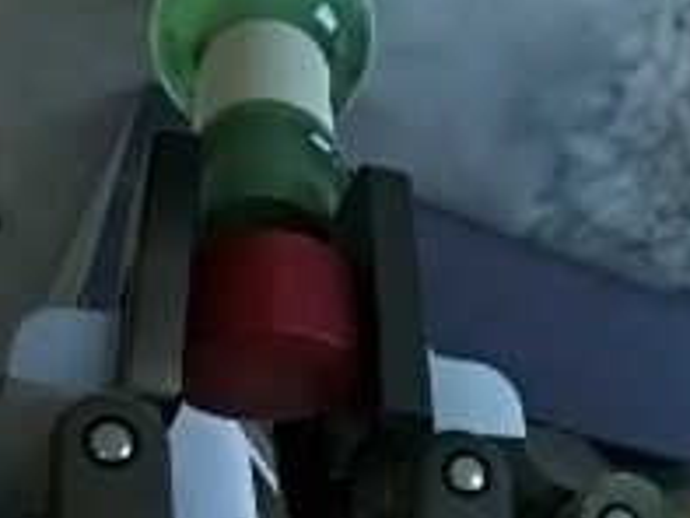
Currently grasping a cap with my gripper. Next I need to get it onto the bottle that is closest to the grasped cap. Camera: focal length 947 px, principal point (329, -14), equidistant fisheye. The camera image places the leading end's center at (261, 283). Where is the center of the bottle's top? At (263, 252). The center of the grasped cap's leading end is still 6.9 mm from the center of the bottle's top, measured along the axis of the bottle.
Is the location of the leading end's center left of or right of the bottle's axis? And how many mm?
0 mm
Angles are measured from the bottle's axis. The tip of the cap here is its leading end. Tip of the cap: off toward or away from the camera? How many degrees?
Toward, 19.4°
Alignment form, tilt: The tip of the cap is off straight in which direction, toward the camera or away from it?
The tip is off straight by 19.4° toward the camera.
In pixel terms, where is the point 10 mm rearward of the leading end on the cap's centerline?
(262, 349)
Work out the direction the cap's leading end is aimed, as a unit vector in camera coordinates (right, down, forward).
[-0.05, -0.60, 0.80]
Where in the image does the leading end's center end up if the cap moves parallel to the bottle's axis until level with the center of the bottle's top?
(261, 254)
